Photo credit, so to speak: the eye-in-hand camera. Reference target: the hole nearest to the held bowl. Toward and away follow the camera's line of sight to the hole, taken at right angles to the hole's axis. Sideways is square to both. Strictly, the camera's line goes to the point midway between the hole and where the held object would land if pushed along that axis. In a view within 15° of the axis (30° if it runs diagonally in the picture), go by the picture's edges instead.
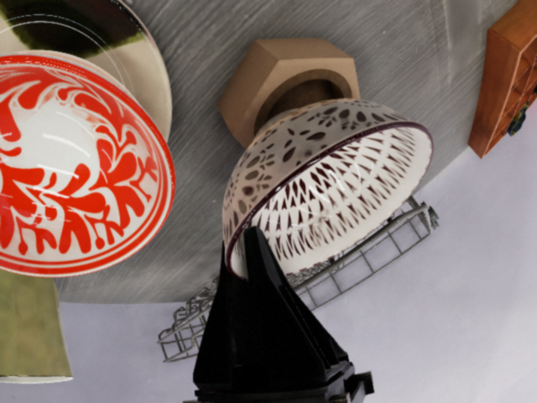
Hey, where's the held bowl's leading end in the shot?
(287, 141)
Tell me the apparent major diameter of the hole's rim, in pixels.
91 px
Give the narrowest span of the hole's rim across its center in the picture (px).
61 px
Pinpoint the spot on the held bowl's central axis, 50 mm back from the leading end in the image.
(332, 204)
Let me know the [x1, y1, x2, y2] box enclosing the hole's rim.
[264, 79, 344, 153]
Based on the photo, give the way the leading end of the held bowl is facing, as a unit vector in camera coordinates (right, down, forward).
[-0.40, -0.76, 0.52]
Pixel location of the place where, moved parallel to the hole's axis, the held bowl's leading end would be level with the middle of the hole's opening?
(286, 139)
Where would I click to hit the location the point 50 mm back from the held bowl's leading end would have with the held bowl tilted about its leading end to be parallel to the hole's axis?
(332, 205)
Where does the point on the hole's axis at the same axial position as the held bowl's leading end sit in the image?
(308, 121)
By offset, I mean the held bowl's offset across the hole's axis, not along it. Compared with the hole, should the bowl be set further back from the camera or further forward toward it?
Further forward
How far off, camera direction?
2.7 mm too far from the camera.
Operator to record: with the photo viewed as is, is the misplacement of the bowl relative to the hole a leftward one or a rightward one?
Leftward
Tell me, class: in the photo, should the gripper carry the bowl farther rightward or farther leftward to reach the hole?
It should carry it farther rightward.
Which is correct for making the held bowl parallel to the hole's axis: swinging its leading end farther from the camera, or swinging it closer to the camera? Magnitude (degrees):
closer, 1.4 deg
